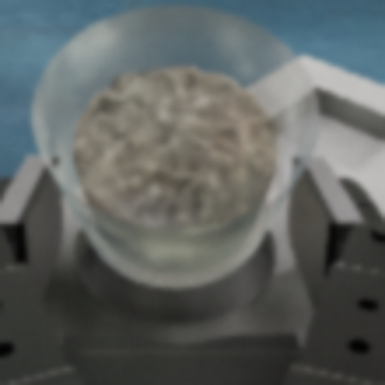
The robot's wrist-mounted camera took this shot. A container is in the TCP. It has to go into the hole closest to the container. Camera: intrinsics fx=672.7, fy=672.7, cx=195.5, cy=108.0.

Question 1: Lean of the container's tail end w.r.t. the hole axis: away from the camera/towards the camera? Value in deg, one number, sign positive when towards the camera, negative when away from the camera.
+19
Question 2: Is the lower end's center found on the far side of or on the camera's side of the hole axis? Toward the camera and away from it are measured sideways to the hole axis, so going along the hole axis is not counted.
Far side
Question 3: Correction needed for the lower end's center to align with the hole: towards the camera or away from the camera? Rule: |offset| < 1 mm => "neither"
Towards
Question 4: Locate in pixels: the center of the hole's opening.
[175, 243]
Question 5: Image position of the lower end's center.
[175, 202]
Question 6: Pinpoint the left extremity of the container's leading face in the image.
[82, 201]
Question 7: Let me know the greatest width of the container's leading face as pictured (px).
187 px
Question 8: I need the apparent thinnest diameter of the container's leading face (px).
161 px
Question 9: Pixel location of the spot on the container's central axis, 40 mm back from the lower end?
[177, 102]
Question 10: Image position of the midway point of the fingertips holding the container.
[176, 200]
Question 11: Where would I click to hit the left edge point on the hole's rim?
[74, 242]
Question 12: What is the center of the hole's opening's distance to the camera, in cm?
17.4 cm
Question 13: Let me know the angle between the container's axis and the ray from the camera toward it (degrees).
31 degrees
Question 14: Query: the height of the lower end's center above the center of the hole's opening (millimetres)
8.3 mm
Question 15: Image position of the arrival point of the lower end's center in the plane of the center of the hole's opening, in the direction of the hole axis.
[175, 227]
